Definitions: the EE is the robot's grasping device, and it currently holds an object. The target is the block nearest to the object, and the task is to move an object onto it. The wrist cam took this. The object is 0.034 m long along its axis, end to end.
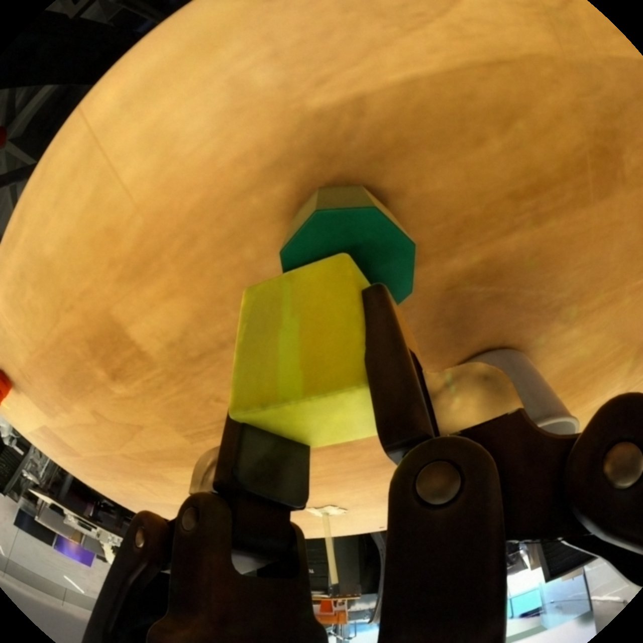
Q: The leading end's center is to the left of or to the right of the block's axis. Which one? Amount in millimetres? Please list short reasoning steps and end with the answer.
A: Leading end at (321, 302), block at (349, 273)
Gap along the axis ≈ 6.2 mm
Pushed straight on, it lands at (322, 290)
Its miss has a component of 28.5 px left
Scale that way ≈ 3.55 px/mm
Offset = 28.5 / 3.55 = 8.0 mm
Answer: left, 8.0 mm
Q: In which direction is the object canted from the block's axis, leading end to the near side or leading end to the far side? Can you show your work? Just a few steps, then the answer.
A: If it were straight, the object would be seen about 32° from end-on
It's seen about 46° from end-on
Its rear end leans 46 - 32 = 14° to the far side, so its leading end points to the near side
Answer: near side
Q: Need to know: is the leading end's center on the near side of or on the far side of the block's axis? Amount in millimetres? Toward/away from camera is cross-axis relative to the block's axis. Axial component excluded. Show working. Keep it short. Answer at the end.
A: Leading end at (321, 302), block at (349, 273)
Gap along the axis ≈ 6.2 mm
Pushed straight on, it lands at (322, 290)
Its miss has a component of 15.8 px to the far side
Scale that way ≈ 3.12 px/mm
Offset = 15.8 / 3.12 = 5.1 mm
Answer: far side, 5.1 mm
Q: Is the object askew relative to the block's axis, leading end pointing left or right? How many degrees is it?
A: left, 4 degrees
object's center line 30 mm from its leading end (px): (333, 406)
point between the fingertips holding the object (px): (327, 341)
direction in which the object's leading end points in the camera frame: [-0.08, -0.76, 0.64]
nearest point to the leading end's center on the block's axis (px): (351, 284)
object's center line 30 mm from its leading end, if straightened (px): (319, 388)
